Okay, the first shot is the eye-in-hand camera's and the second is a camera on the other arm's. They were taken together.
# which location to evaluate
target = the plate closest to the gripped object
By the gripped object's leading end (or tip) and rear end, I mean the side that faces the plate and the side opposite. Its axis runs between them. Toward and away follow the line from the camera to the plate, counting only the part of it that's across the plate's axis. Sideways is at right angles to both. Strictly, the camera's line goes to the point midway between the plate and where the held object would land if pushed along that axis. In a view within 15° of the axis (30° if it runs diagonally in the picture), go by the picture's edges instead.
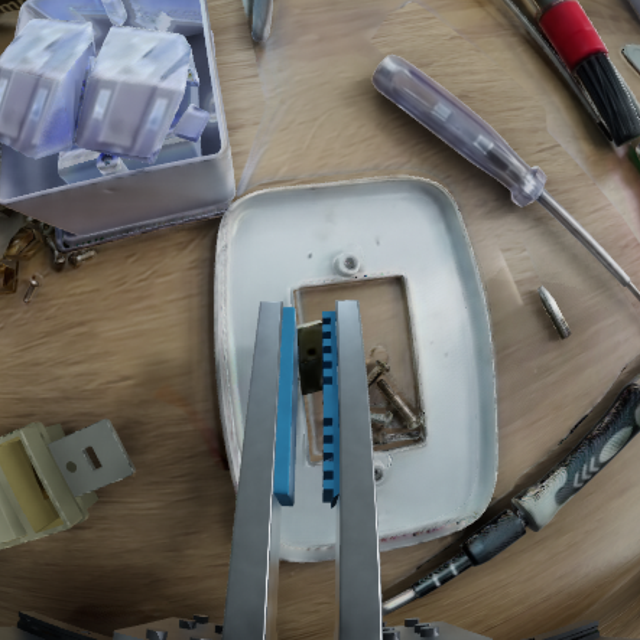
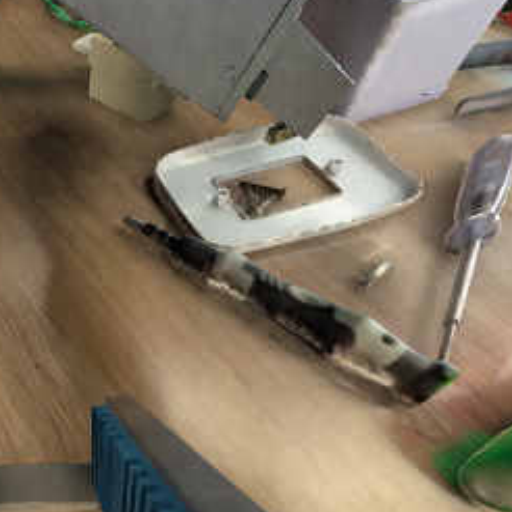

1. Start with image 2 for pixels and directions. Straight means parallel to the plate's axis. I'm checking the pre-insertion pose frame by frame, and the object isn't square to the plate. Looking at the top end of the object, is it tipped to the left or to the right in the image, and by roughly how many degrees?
To the left, about 8°

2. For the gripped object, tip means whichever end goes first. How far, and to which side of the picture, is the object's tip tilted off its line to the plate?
8° to the right

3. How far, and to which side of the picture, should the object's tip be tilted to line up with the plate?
8° to the left

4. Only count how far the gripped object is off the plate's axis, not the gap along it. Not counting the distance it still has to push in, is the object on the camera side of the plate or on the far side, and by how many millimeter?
On the far side, 16.8 mm.

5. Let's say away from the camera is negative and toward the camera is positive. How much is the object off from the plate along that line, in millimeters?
-16.8 mm

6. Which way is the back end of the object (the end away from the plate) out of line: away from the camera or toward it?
Toward it

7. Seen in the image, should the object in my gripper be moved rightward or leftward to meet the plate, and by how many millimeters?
Rightward, 8.3 mm

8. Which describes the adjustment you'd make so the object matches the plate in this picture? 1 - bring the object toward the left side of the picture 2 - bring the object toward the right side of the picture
2
